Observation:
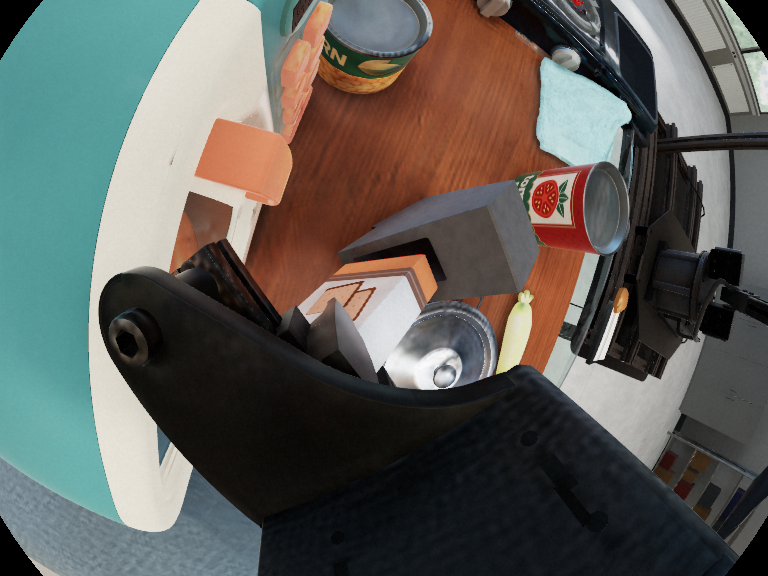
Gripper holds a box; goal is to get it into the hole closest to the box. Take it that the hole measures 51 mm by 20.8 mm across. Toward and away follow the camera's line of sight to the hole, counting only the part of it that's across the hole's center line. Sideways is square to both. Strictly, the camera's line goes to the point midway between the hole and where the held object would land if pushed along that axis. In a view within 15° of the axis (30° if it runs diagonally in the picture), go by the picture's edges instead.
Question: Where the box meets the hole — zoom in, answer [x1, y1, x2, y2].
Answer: [310, 190, 470, 350]
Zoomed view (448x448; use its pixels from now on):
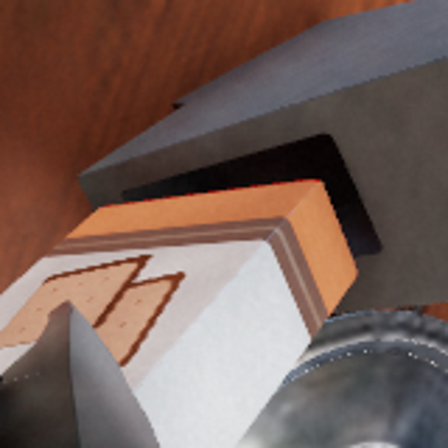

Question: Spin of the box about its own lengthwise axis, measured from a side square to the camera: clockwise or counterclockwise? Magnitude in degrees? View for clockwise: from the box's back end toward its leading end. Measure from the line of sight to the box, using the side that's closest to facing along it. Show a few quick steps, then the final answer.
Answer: Across its leading end, its midline runs from [200, 189] to [241, 278]
Square to the camera, that would run from [182, 199] to [259, 271]
So it's rolled about 31° clockwise
Answer: Clockwise, 31°

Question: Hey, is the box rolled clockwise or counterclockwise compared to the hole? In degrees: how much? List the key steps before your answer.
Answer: Across its leading end, its midline runs from [200, 189] to [241, 278]
Matched to the hole, that would run from [195, 190] to [246, 278]
So it's rolled about 7° clockwise
Answer: Clockwise, 7°

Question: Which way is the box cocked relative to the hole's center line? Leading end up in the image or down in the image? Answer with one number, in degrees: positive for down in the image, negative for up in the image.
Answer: -5

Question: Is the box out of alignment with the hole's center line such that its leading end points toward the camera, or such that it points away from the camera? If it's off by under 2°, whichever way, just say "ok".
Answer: ok
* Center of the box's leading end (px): [221, 235]
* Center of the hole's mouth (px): [238, 218]
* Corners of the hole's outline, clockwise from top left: [119, 192], [330, 131], [385, 252], [169, 285]
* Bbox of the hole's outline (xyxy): [119, 131, 385, 285]
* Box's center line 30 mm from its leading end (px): [115, 347]
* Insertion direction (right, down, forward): [0.58, -0.52, 0.62]
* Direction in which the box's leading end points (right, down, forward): [0.52, -0.57, 0.64]
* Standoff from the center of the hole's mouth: 4.8 mm
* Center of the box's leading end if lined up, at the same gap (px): [222, 232]
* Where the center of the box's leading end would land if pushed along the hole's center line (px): [237, 221]
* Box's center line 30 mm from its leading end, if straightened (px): [102, 337]
